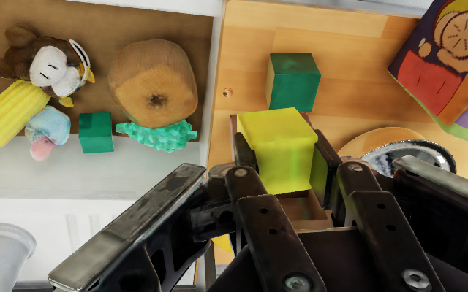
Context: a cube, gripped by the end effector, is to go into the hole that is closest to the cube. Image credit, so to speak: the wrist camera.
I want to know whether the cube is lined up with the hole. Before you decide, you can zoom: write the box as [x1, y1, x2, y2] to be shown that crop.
[180, 82, 390, 292]
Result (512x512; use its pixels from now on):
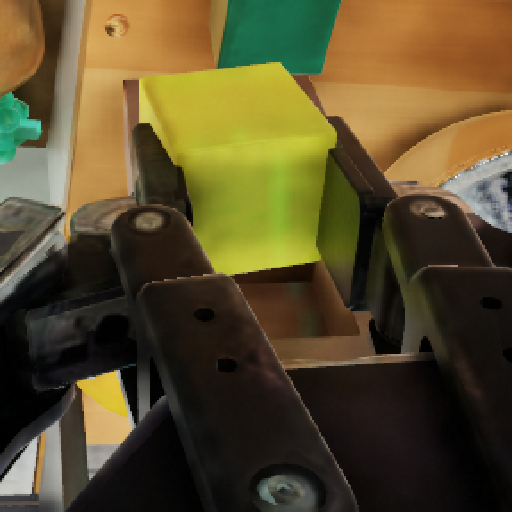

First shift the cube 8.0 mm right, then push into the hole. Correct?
No. Twist the cube 9° clockwise, as seen from its tail end. Then make that move, and push it straight in.

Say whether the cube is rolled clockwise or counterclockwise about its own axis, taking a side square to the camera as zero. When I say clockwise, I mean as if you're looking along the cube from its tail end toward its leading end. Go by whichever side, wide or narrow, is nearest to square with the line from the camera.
Counterclockwise

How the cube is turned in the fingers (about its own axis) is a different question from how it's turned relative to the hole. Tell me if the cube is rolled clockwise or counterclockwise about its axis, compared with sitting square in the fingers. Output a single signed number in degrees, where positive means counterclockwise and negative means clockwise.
9

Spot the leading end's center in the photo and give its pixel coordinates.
[226, 228]

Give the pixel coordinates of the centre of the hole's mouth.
[260, 280]

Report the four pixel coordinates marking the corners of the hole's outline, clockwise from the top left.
[172, 232], [321, 226], [361, 335], [188, 342]

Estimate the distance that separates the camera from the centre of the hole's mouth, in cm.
18.7 cm

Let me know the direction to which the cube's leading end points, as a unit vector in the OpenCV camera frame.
[0.02, 0.84, 0.54]

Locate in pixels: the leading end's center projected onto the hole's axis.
[265, 232]

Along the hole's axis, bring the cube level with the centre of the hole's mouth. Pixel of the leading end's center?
[222, 276]

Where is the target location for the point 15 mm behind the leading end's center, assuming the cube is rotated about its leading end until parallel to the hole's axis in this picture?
[231, 169]
